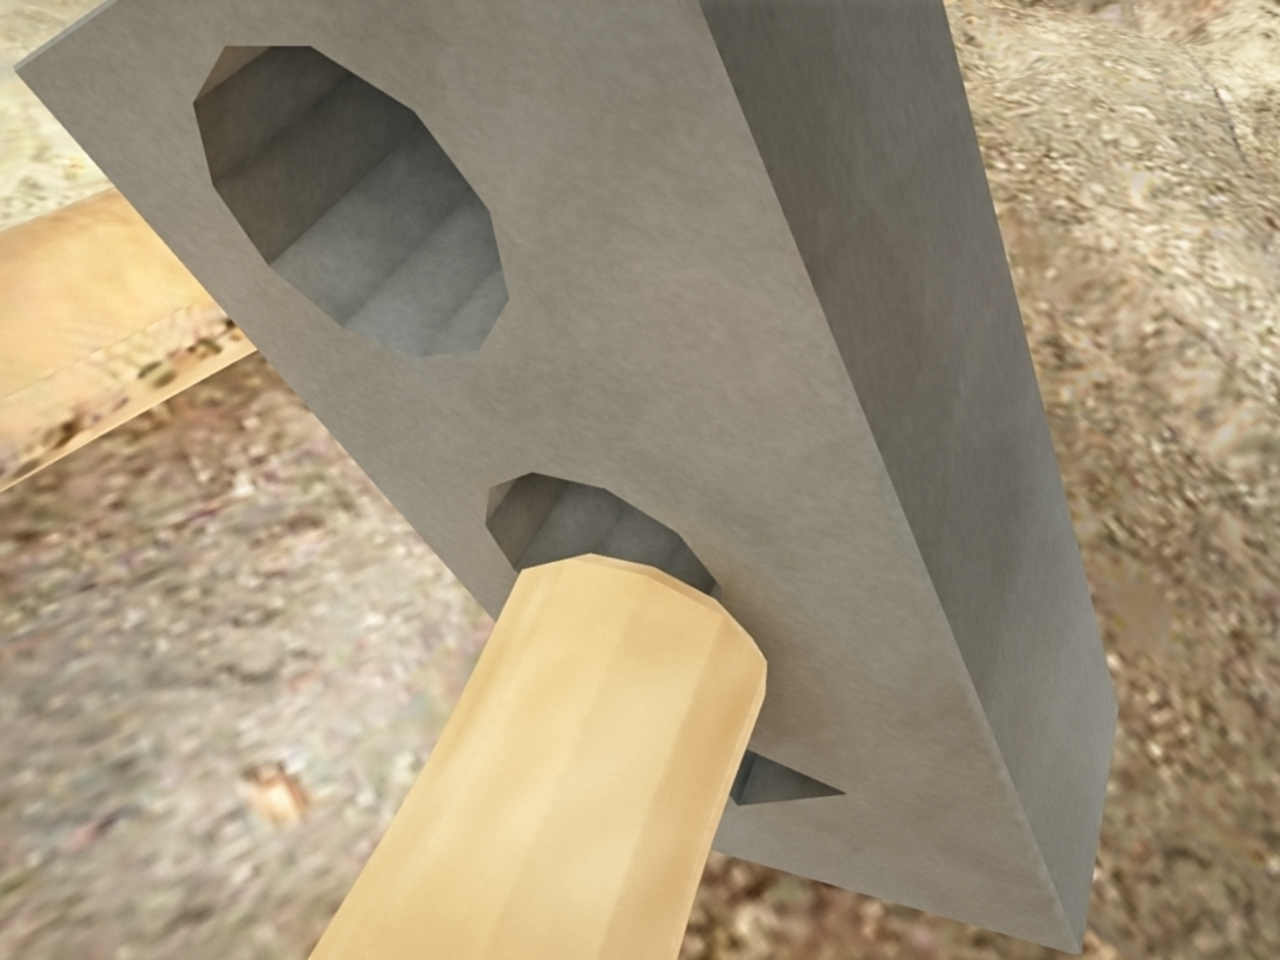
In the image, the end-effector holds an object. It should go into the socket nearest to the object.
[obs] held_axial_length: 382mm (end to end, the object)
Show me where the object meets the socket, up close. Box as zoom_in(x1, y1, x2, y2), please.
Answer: zoom_in(380, 180, 1160, 960)
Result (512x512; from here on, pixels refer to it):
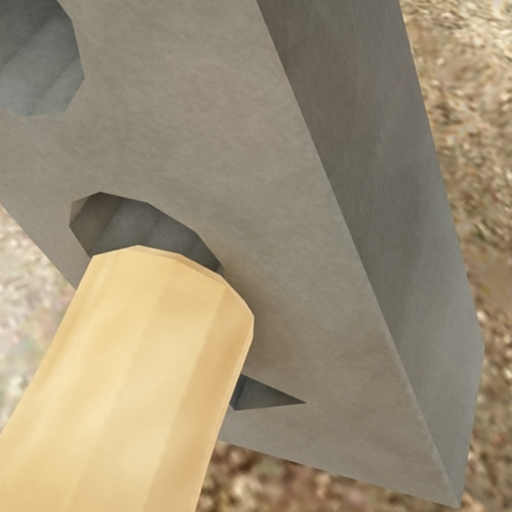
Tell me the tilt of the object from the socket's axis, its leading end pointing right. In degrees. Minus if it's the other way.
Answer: -4
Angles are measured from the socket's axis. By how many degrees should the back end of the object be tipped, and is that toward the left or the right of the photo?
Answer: 4°, toward the left.
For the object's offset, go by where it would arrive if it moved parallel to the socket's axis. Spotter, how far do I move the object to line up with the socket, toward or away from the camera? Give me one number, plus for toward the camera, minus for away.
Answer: -5.0 mm
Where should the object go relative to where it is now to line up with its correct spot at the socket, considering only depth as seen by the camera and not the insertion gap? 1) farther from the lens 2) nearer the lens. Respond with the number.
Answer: 1
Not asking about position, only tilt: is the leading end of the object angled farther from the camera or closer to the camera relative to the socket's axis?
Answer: Closer
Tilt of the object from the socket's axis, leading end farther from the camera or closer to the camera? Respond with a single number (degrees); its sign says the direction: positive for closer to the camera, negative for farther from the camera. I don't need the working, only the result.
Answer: +2
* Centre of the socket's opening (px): [144, 253]
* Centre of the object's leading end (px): [175, 289]
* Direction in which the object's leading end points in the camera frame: [0.36, -0.77, 0.53]
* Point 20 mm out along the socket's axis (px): [95, 339]
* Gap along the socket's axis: 6.1 mm
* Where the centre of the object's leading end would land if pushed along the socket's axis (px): [188, 263]
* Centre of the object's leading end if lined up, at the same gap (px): [130, 277]
